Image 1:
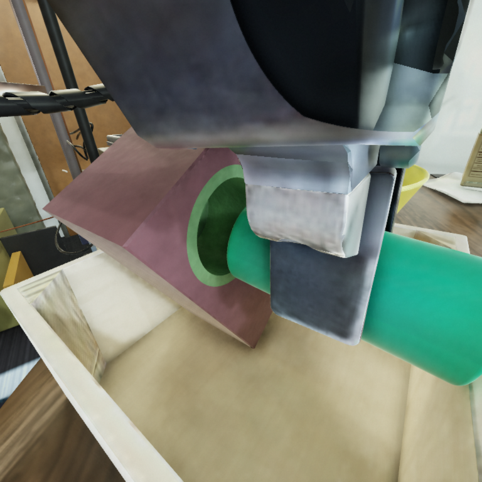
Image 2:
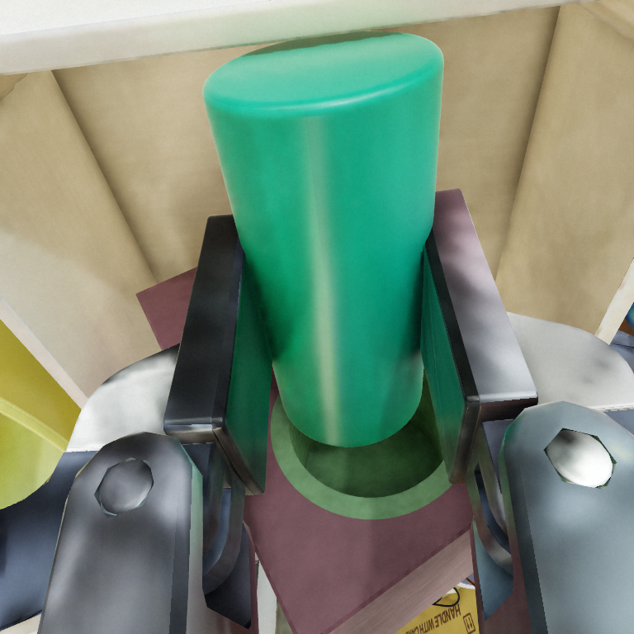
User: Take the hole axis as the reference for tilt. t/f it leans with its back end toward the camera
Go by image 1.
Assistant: false
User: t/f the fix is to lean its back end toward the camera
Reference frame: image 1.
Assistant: true
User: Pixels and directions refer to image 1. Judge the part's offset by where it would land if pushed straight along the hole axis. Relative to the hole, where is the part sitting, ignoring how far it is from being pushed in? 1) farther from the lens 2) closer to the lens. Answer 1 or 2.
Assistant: 1
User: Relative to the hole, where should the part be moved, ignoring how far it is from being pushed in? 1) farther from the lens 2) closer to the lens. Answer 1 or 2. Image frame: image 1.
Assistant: 2
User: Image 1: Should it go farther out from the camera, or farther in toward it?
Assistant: Farther in toward the camera, 5.0 mm.
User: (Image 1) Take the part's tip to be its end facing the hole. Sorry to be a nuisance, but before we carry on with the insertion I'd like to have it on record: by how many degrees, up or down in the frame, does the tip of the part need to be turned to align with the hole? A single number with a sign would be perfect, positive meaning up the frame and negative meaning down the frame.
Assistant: -3.2°
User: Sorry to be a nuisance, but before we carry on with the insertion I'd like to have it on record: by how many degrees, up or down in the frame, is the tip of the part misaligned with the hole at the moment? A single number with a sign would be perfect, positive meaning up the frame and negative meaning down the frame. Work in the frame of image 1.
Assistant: +3.2°
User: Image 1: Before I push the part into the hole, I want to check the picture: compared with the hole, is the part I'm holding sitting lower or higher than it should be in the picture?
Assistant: lower
